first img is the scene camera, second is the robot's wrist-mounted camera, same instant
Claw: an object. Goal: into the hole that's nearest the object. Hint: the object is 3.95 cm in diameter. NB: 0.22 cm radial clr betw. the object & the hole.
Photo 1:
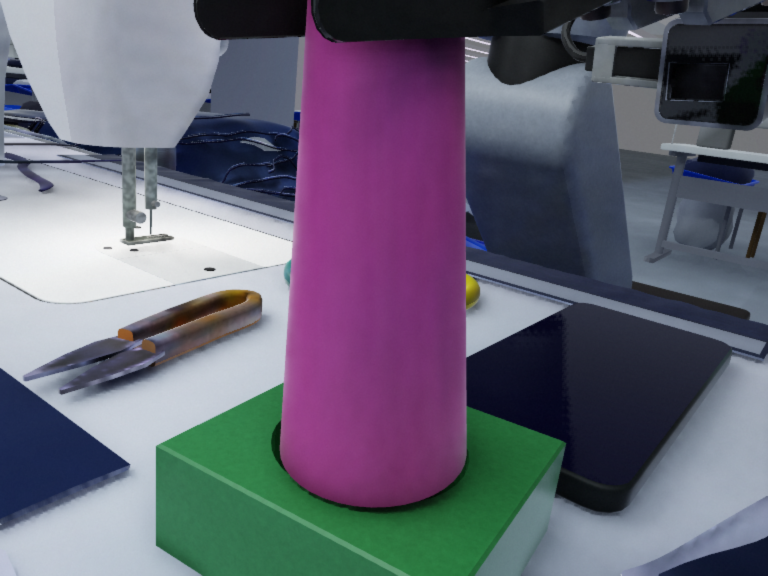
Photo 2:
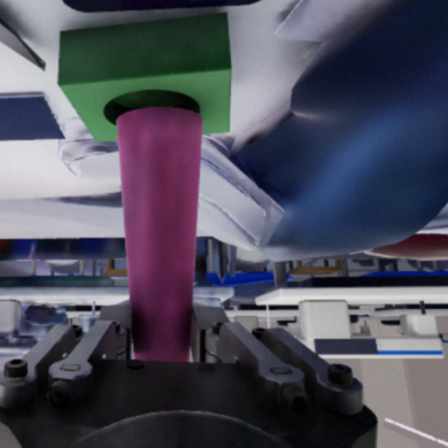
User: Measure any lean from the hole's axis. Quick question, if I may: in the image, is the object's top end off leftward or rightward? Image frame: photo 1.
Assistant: It is off 4° leftward.
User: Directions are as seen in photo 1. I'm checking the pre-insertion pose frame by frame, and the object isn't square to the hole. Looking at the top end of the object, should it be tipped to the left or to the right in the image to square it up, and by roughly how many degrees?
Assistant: To the right, about 4°
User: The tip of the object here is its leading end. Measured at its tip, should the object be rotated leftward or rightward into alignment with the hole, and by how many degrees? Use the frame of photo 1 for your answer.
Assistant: Leftward, 4°
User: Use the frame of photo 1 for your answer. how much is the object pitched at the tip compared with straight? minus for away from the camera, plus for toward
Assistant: -4°
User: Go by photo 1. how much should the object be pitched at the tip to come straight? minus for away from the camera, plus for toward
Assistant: +4°
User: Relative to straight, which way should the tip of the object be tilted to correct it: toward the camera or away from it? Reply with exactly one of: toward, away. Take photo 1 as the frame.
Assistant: toward
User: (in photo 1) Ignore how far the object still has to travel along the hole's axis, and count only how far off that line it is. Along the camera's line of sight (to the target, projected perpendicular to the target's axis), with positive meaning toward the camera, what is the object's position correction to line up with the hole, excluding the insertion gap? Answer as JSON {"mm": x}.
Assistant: {"mm": -5.1}
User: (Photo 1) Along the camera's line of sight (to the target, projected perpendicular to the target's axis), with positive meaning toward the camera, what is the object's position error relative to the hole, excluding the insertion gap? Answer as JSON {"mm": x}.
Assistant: {"mm": 5.1}
